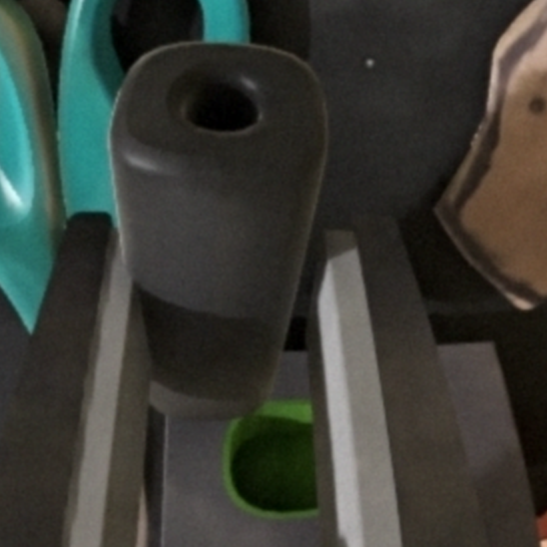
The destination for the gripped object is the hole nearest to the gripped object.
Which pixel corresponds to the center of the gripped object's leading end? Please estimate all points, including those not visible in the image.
(208, 365)

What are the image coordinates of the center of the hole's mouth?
(293, 456)

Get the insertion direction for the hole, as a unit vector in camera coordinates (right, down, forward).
[0.05, 0.65, 0.76]

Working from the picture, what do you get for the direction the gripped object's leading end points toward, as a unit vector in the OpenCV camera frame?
[-0.02, 0.57, 0.82]

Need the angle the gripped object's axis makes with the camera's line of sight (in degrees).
25 deg

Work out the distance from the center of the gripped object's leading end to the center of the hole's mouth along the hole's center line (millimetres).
16.9 mm

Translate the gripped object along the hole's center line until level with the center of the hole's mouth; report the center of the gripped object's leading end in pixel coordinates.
(211, 418)

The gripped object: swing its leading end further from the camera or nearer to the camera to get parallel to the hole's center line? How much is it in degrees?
nearer, 5 deg

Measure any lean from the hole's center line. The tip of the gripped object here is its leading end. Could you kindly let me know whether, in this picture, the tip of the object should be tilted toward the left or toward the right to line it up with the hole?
The tip should be tilted toward the right.

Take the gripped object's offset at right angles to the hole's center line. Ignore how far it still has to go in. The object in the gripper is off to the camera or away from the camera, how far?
Away from the camera, 5.9 mm.
